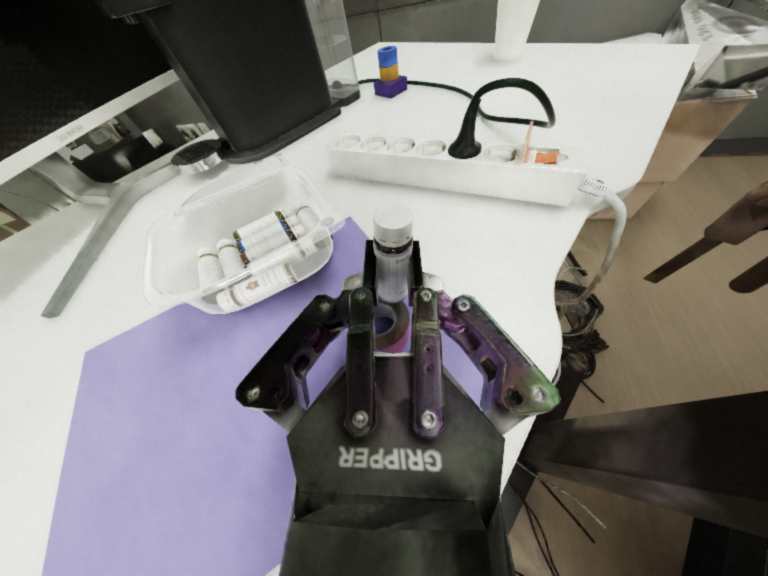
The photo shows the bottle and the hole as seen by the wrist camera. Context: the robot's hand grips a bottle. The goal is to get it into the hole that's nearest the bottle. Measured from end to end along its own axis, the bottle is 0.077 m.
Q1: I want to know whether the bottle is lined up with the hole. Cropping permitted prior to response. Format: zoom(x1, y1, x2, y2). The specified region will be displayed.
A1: zoom(310, 190, 500, 380)
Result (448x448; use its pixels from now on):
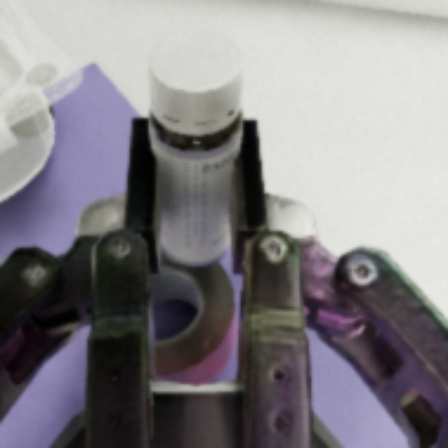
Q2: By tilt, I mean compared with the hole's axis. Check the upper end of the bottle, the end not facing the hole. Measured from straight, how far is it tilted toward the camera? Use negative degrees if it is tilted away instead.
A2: 2°
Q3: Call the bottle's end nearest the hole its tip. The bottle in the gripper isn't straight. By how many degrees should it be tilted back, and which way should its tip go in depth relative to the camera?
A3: 2°, tip toward the camera
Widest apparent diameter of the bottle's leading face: 69 px
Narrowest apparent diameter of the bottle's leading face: 58 px
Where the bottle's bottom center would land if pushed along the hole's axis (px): (200, 266)
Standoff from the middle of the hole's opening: 0.017 m
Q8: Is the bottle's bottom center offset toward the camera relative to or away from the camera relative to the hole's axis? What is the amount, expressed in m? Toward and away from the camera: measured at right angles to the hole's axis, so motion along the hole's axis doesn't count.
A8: Away, 0.010 m
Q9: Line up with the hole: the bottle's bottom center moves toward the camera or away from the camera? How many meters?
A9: Toward, 0.010 m
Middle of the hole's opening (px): (162, 303)
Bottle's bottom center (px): (195, 241)
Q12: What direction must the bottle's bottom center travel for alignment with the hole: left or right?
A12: Left
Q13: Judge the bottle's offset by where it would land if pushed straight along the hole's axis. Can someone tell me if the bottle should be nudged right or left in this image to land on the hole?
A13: It should be nudged left.
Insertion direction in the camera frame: [0.14, 0.54, 0.83]
